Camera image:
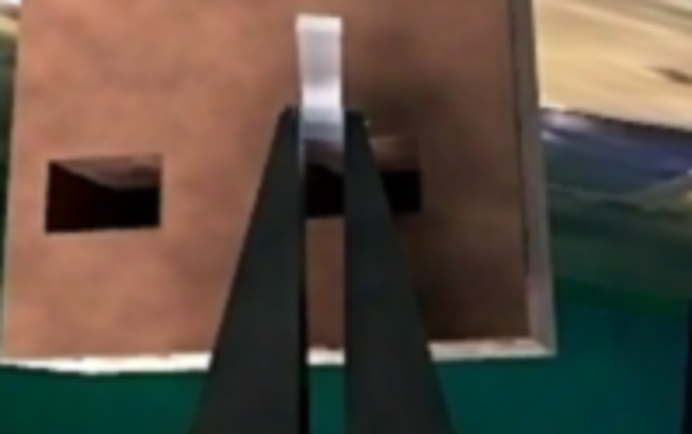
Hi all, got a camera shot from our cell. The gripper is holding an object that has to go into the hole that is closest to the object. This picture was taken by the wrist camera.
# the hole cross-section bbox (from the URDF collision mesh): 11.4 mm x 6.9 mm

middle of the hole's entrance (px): [356, 176]
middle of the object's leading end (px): [324, 150]
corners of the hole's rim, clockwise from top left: [294, 143], [418, 134], [421, 211], [295, 219]
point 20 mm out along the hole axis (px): [297, 131]
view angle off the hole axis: 16°
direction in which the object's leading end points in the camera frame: [-0.01, 0.43, 0.90]
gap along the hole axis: 4.4 mm
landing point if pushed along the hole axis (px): [336, 159]
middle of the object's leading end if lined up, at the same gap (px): [345, 168]
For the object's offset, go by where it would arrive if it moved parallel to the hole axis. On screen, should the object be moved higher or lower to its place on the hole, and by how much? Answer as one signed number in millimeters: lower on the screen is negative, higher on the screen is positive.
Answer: -1.6 mm
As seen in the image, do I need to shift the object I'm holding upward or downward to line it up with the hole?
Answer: downward
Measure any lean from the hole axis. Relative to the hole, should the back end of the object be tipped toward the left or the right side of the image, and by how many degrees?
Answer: Toward the left side, 13 degrees
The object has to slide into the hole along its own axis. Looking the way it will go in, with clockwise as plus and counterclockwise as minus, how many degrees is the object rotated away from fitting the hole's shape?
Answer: +5°
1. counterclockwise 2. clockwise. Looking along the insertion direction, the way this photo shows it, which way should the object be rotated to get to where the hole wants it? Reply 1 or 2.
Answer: 1
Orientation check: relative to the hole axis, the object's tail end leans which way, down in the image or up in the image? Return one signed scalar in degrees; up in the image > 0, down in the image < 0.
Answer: 5
